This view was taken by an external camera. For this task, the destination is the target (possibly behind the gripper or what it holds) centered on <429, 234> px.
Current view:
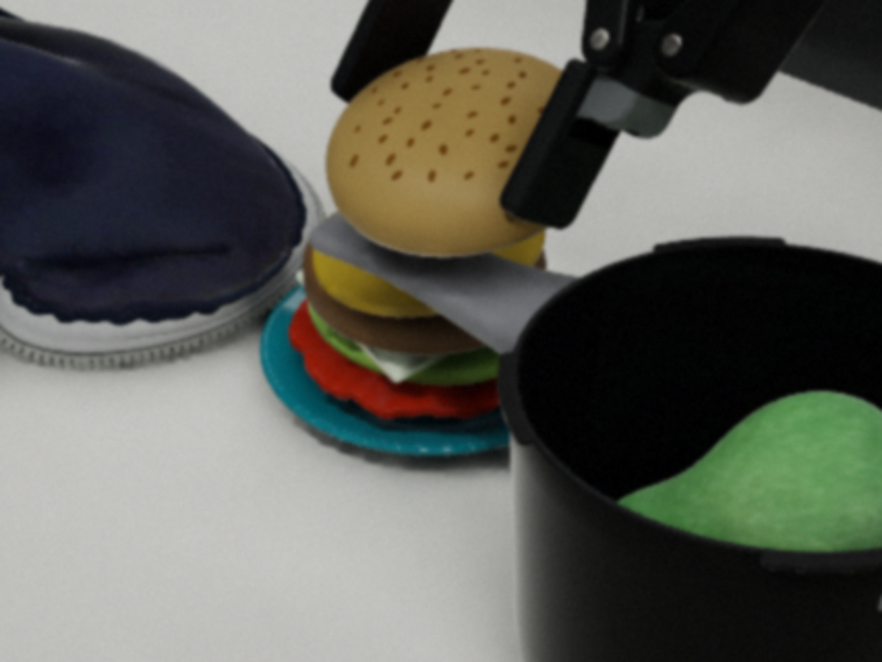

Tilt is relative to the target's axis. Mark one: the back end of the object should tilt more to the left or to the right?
right
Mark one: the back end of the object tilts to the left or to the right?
left
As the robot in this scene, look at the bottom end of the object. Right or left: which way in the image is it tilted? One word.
right
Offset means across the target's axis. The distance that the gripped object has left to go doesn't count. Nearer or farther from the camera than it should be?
nearer
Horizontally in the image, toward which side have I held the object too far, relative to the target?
The right.
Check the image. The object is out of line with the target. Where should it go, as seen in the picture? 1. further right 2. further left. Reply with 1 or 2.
2
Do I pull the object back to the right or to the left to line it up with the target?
left
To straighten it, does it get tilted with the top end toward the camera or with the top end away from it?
Top away
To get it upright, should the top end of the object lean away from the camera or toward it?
away
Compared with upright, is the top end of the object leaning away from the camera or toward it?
toward
